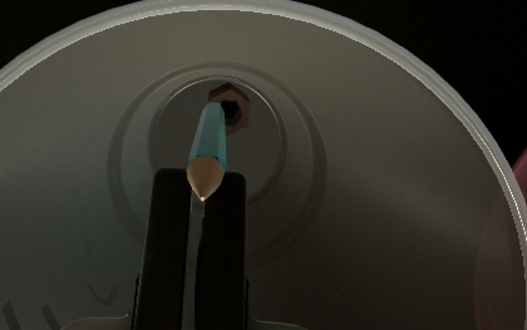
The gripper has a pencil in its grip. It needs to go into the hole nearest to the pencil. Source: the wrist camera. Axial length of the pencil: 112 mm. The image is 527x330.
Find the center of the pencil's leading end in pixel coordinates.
(213, 111)

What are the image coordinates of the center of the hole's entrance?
(228, 112)

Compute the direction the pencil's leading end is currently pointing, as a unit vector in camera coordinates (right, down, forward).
[-0.03, -0.16, 0.99]

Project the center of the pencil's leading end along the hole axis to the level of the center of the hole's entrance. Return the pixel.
(213, 103)

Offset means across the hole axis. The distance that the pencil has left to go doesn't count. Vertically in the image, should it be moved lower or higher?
Lower

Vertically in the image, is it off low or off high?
High

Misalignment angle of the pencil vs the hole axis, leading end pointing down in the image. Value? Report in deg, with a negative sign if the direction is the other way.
-1.4

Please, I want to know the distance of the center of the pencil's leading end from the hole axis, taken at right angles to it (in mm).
6.4

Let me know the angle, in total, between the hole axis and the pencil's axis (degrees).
1.4
